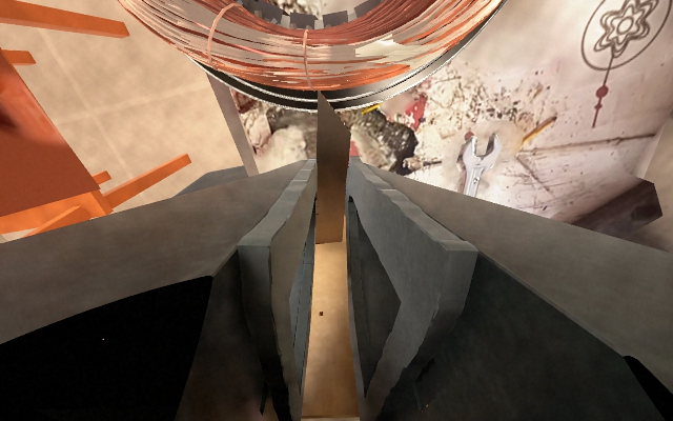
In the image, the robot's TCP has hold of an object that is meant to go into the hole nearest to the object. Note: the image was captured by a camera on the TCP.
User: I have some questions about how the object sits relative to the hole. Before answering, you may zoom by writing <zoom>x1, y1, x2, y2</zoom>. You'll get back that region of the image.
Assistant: <zoom>250, 150, 390, 290</zoom>
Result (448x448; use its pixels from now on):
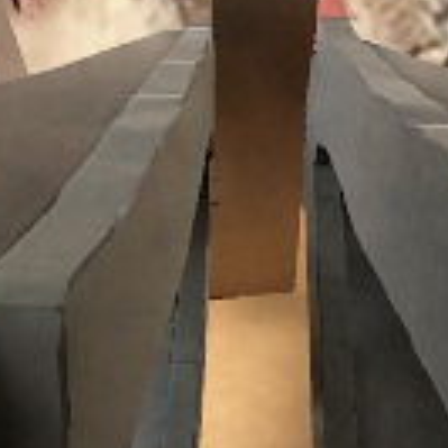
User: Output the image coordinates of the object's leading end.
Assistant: (249, 291)
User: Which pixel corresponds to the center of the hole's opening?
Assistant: (236, 291)
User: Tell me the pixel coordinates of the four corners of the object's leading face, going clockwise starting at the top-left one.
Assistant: (205, 290), (293, 286), (294, 292), (205, 296)
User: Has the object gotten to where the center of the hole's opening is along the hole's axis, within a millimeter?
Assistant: No
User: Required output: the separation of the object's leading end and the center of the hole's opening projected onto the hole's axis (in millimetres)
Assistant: 4.0 mm
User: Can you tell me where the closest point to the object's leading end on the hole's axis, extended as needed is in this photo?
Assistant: (230, 274)
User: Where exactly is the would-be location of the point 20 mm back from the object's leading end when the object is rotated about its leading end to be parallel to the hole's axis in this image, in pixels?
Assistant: (217, 187)
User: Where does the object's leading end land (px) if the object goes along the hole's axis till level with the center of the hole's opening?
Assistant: (255, 309)
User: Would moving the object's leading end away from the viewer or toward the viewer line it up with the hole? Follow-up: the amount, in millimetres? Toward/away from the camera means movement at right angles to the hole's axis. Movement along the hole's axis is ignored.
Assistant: Away, 3.9 mm
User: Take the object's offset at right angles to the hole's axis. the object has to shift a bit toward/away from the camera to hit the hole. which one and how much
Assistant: away, 3.9 mm
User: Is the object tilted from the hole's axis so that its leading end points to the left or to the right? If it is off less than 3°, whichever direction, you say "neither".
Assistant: Left
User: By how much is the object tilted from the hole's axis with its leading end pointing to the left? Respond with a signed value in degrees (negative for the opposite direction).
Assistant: 10
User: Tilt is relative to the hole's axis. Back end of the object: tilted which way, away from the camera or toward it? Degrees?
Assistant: Toward the camera, 7°
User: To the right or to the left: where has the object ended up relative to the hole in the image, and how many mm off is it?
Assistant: To the right, 1.7 mm
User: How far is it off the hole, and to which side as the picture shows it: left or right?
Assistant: 1.7 mm to the right
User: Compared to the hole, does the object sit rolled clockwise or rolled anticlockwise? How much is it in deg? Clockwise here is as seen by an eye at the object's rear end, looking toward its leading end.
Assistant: Anticlockwise, 4°
